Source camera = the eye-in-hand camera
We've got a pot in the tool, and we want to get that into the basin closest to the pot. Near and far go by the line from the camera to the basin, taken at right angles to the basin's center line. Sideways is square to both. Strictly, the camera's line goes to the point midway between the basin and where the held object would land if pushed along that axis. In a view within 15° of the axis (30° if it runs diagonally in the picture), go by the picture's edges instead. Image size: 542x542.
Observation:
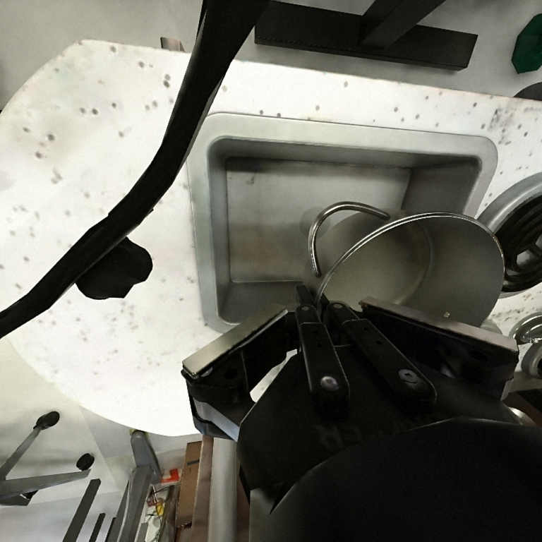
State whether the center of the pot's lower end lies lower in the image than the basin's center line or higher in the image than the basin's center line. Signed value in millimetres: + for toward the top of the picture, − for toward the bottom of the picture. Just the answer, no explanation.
-3.4
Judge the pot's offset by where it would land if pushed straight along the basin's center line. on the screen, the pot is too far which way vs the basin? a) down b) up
a
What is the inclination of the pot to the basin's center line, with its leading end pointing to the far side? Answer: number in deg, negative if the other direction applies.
3
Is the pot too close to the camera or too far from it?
Too far
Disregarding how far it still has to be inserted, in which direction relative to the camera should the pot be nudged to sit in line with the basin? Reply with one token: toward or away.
toward
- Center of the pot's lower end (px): (363, 271)
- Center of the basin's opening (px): (341, 249)
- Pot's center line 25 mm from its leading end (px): (377, 284)
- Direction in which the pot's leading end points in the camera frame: [-0.09, -0.43, 0.90]
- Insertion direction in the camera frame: [-0.15, -0.43, 0.89]
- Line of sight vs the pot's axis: 38°
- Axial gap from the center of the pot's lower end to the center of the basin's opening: 8.5 mm
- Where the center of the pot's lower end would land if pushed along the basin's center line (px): (358, 267)
